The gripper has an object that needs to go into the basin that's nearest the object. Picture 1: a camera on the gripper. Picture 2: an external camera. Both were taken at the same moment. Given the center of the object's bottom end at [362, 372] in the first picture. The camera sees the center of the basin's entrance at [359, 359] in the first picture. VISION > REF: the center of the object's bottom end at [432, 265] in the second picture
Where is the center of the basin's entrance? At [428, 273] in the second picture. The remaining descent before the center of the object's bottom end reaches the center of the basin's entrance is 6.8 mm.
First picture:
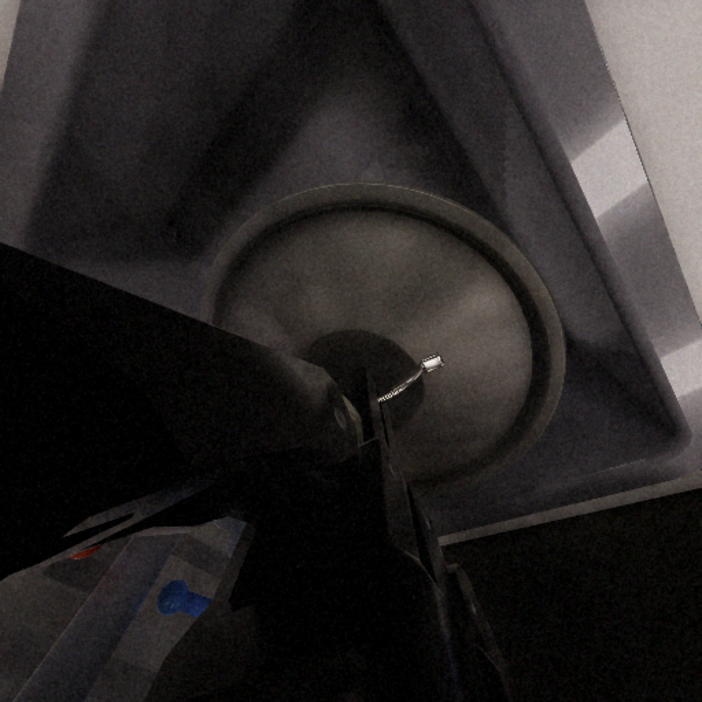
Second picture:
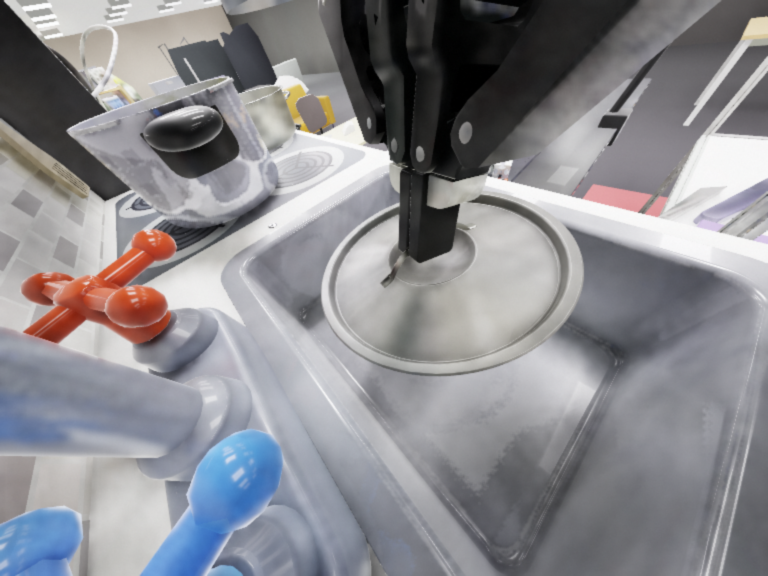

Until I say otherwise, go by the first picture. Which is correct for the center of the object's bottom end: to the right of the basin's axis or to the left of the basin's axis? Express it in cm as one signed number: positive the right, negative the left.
0.23
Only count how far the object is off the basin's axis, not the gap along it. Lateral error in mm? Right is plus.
2.3 mm
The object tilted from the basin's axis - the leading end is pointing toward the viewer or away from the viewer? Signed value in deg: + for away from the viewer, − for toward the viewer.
1.7
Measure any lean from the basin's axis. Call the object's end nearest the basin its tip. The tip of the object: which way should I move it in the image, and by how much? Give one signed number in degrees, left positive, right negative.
6.3°
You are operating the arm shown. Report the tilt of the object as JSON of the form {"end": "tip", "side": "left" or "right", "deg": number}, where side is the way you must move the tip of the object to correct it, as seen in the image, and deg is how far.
{"end": "tip", "side": "left", "deg": 6.3}
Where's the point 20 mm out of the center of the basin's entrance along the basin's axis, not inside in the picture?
[352, 393]
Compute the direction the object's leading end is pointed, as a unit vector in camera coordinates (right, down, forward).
[0.24, -0.49, 0.84]
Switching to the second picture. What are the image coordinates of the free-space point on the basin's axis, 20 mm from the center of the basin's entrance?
[427, 246]
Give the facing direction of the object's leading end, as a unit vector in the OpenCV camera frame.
[0.28, 0.63, 0.73]
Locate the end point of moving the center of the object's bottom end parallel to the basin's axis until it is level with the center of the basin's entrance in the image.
[432, 273]
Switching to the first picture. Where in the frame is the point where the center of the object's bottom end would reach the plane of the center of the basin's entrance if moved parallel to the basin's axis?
[364, 361]
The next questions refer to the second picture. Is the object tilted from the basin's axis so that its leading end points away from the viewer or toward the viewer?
Toward
